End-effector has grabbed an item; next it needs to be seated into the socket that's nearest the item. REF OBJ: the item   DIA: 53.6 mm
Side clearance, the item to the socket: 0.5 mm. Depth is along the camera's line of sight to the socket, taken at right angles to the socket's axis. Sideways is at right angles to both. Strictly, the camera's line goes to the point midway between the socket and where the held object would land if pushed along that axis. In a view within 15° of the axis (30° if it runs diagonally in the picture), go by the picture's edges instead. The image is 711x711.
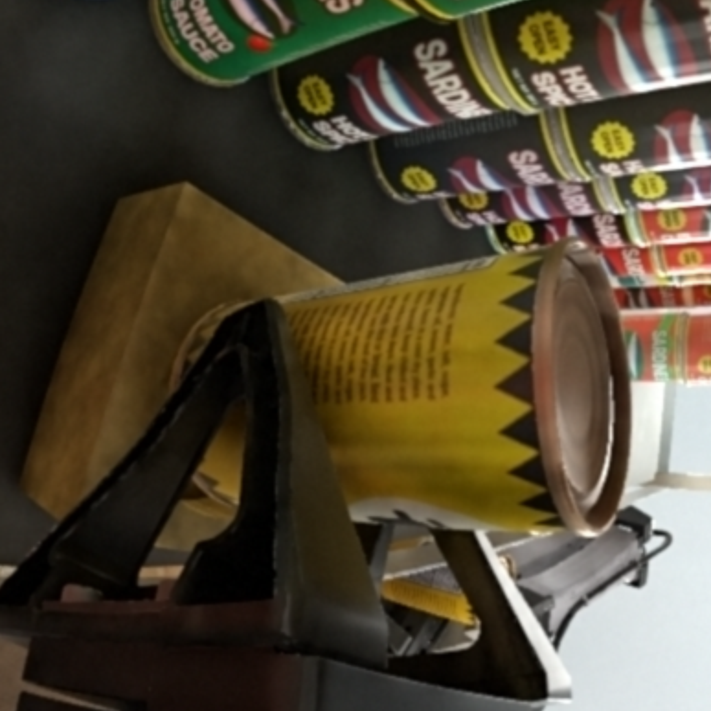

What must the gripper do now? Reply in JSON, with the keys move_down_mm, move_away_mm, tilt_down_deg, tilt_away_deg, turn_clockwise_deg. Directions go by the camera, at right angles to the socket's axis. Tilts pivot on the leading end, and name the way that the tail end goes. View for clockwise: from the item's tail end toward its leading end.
{"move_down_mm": 5.1, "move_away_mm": 4.0, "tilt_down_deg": 8, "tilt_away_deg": -1, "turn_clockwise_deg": 0}
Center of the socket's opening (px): (238,421)
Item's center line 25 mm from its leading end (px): (328,403)
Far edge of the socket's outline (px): (307,433)
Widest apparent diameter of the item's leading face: 207 px
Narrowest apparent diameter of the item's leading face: 154 px
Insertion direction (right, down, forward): [-0.76, 0.08, 0.65]
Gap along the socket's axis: 9.3 mm
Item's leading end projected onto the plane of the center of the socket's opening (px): (230,400)
